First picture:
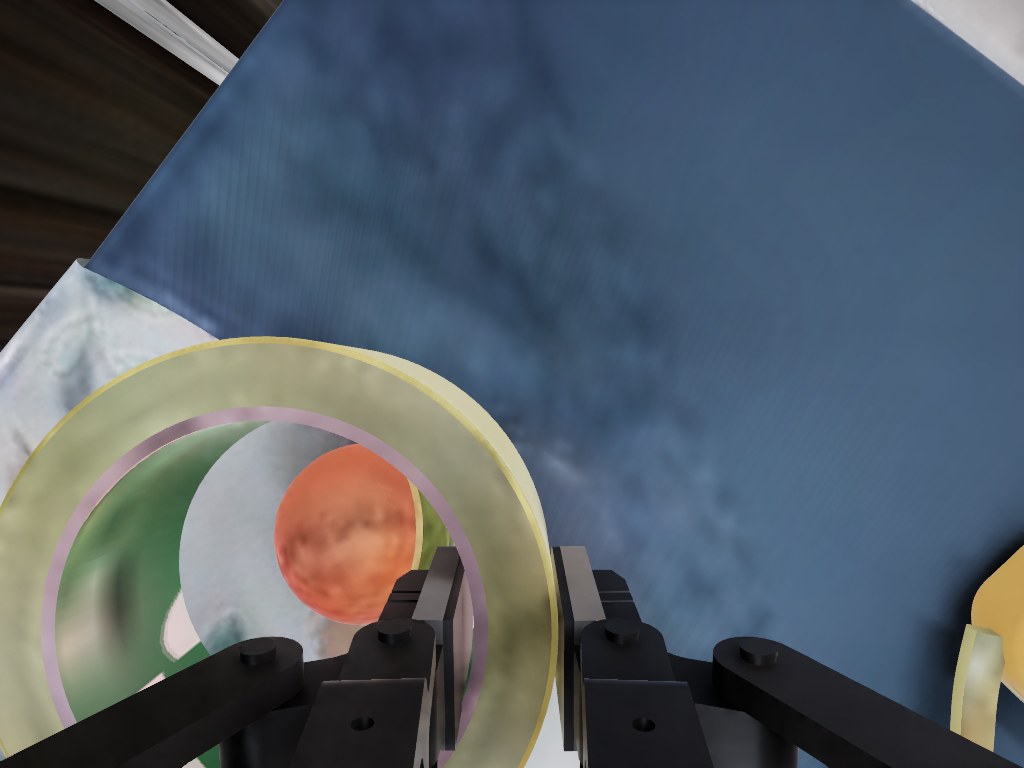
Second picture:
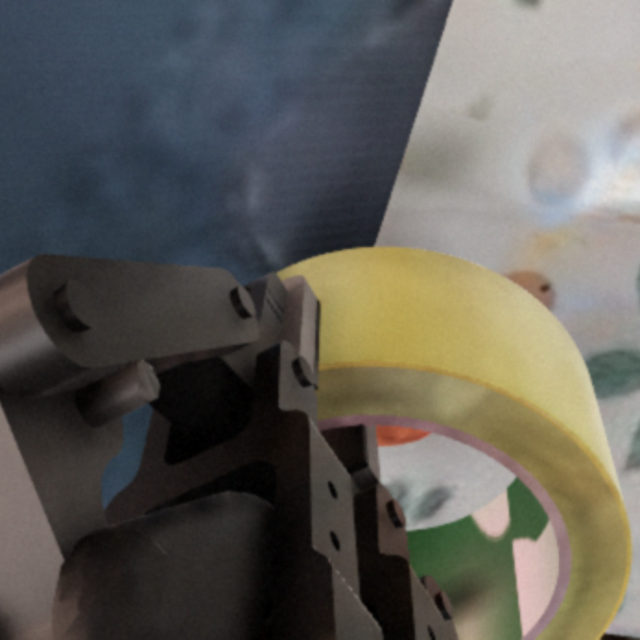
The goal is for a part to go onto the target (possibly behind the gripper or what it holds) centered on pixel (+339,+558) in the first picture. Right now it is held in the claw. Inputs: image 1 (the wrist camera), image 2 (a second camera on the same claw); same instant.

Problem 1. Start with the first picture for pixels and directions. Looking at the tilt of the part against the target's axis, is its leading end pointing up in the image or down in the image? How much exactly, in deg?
3 degrees down

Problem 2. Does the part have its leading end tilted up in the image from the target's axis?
No

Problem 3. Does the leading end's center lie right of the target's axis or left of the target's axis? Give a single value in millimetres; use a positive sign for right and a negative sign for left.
-0.2

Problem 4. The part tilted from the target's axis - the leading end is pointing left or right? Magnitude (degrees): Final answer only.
3 degrees left

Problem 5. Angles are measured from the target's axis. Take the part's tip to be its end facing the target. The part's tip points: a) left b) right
a
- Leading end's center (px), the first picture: x=332, y=563
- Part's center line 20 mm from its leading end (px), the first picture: x=308, y=587
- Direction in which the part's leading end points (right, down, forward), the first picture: [0.02, -0.01, 1.00]
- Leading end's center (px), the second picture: x=389, y=424
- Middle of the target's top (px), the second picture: x=388, y=413
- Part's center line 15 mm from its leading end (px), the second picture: x=387, y=463
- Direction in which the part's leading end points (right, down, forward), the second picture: [0.08, -0.48, 0.88]
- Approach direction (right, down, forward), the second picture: [0.00, -0.50, 0.87]
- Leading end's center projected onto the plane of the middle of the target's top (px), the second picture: x=389, y=413
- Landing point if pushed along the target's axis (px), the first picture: x=338, y=557

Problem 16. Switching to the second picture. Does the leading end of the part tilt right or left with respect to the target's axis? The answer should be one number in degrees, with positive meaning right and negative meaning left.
+4

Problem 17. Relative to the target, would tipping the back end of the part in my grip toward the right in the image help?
Yes
